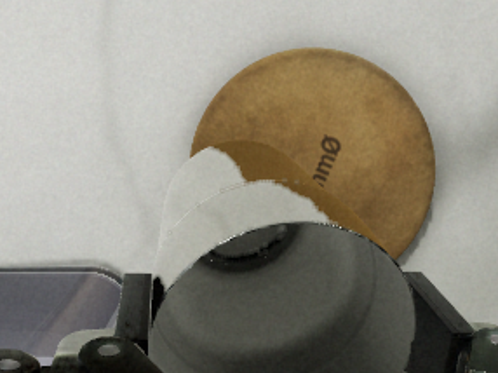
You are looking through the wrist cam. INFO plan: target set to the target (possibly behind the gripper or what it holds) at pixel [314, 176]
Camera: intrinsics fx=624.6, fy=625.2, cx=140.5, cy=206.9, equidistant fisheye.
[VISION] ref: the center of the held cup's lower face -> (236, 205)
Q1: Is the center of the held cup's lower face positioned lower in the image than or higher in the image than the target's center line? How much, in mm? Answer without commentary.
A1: lower, 10.8 mm
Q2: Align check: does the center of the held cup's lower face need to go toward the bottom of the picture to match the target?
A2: no
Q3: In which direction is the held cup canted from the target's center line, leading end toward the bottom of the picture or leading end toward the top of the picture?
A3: up
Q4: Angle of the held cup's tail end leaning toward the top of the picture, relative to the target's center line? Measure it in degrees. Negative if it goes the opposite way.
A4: -6
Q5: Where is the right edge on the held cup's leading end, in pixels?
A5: (296, 204)
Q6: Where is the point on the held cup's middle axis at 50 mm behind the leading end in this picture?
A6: (256, 263)
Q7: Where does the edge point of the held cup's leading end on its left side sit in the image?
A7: (173, 206)
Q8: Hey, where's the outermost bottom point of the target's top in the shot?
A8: (304, 294)
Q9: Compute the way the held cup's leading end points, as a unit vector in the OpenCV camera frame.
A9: [0.01, -0.36, 0.93]
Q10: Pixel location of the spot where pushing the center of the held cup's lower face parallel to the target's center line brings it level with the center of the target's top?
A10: (237, 199)
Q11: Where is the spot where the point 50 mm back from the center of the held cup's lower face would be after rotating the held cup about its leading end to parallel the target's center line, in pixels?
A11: (227, 247)
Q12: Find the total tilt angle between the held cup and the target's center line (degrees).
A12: 12°
